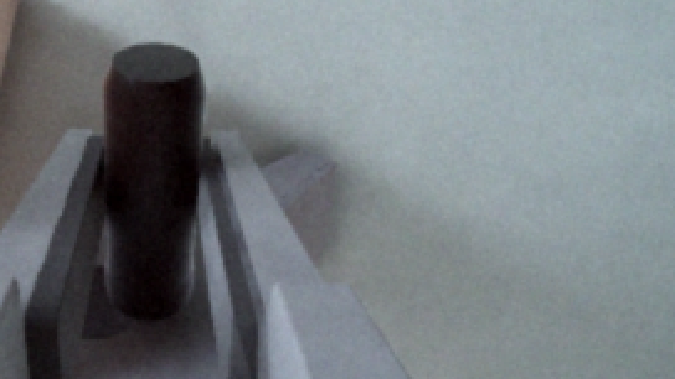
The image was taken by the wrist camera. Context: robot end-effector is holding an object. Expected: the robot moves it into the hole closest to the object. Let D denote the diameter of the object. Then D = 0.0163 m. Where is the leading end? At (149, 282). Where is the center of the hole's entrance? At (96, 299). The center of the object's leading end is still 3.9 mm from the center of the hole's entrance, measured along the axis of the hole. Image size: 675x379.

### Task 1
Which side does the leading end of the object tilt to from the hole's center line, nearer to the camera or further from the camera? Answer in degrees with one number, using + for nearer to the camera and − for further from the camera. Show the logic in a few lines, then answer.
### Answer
Leading end at (149, 282)
30 mm back along its center line: (152, 158)
If it were straight, that would be at (149, 139)
The difference has a component of 15.8 px nearer to the camera
At about 2.69 px/mm, that's 15.8 / 2.69 = 5.9 mm
Its rear end leans asin(5.9 / 30) = 11° that way, so its leading end points further from the camera
Final answer: -11
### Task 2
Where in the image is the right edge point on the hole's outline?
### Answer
(147, 296)
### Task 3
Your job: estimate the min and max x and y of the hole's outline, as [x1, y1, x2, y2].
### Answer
[43, 265, 147, 339]
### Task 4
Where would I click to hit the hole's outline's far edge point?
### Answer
(98, 265)
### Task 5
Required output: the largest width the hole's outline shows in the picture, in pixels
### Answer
104
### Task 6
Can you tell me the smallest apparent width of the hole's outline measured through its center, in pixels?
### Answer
74
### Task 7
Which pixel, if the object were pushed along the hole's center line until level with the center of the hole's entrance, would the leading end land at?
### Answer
(149, 298)
